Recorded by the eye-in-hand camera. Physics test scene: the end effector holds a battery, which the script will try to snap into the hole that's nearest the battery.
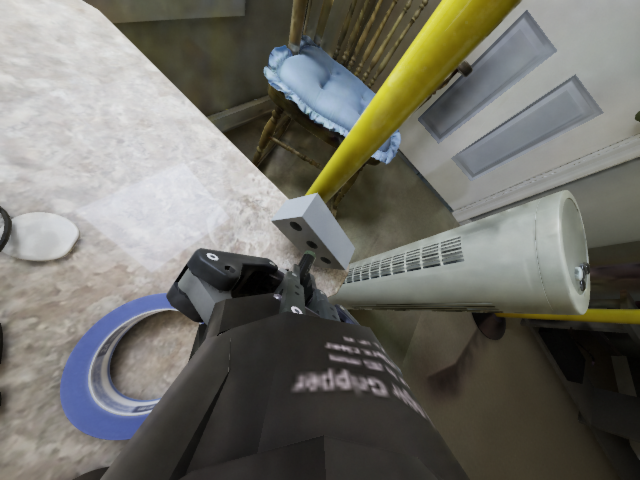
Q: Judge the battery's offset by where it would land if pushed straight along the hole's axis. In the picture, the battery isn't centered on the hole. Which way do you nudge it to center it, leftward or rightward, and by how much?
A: Leftward, 4.1 mm

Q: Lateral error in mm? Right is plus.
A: 4.1 mm

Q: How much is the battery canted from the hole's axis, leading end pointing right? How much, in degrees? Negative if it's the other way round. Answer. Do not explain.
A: -2

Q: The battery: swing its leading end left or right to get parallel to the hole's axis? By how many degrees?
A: 2° right

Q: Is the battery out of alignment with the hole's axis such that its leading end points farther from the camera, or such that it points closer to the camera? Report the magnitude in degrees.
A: 15° farther

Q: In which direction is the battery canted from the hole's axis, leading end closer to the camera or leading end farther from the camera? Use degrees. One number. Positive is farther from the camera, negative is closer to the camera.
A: 15

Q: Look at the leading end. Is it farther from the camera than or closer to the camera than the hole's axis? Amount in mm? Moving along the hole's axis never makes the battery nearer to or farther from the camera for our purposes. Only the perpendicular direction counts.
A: Can't tell exactly from this view: probably between 12.0 mm closer and 0.0 mm. A closer look or another angle would help.

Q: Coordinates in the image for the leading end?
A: (310, 253)

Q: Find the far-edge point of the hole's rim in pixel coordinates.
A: (310, 247)

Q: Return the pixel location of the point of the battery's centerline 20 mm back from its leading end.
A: (304, 267)

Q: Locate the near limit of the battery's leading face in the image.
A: (312, 250)

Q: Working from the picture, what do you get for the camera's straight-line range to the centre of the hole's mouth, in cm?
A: 22.3 cm

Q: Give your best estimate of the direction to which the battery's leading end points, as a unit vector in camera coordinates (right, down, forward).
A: [0.32, -0.65, 0.69]

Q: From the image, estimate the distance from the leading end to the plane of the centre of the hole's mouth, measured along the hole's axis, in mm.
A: 14.1

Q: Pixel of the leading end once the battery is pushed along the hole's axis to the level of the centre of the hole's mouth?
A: (316, 244)
